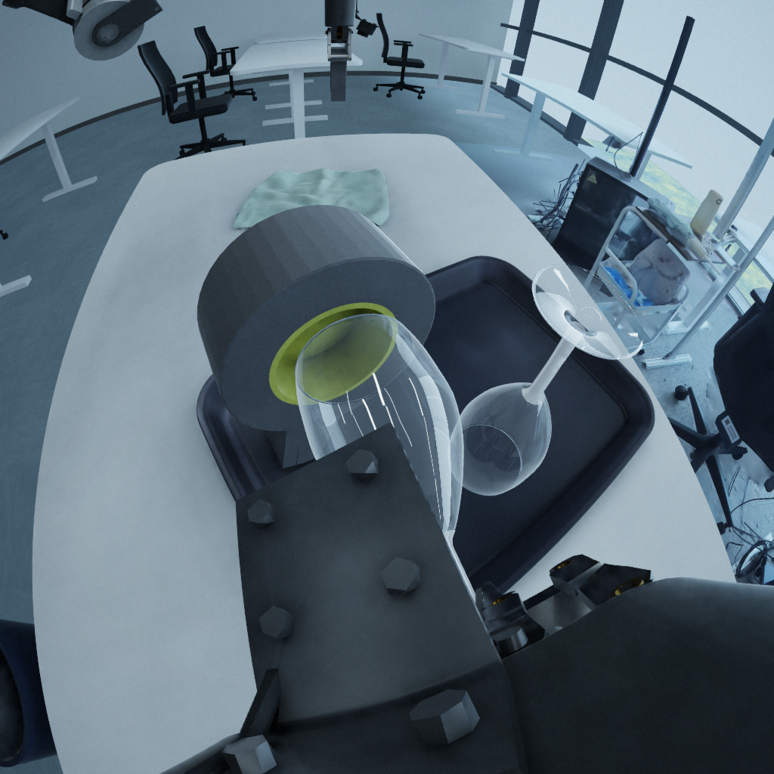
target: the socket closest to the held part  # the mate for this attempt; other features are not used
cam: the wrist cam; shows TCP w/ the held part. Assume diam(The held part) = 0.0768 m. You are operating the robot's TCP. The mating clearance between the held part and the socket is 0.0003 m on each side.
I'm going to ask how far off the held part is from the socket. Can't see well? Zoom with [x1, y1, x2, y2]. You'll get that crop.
[200, 220, 450, 470]
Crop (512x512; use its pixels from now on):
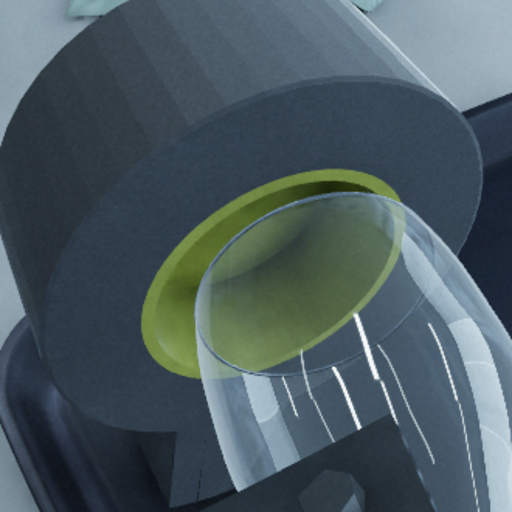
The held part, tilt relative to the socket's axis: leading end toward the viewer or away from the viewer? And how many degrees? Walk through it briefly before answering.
If it were straight, the held part would be seen about 58° from end-on
It's seen about 49° from end-on
Its tail end leans 58 - 49 = 9° toward the viewer, so its leading end points away from the viewer
Answer: 9° away
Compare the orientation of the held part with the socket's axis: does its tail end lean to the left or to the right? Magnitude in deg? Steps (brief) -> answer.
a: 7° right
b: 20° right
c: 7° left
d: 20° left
Leading end at [317, 291]
30 mm back along its center line: [354, 371]
If it were straight, that would be at [370, 372]
The difference has a component of 13.9 px to the left
At about 3.83 px/mm, that's 13.9 / 3.83 = 3.6 mm
Its tail end leans asin(3.6 / 30) = 7° that way, so its leading end points to the right
Answer: c
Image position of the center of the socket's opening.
[279, 284]
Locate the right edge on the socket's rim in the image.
[392, 213]
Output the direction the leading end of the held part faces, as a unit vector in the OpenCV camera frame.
[-0.36, -0.73, 0.58]
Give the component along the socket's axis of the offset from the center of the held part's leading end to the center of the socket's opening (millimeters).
10.5
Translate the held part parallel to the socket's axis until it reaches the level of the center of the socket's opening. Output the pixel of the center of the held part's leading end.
[300, 265]
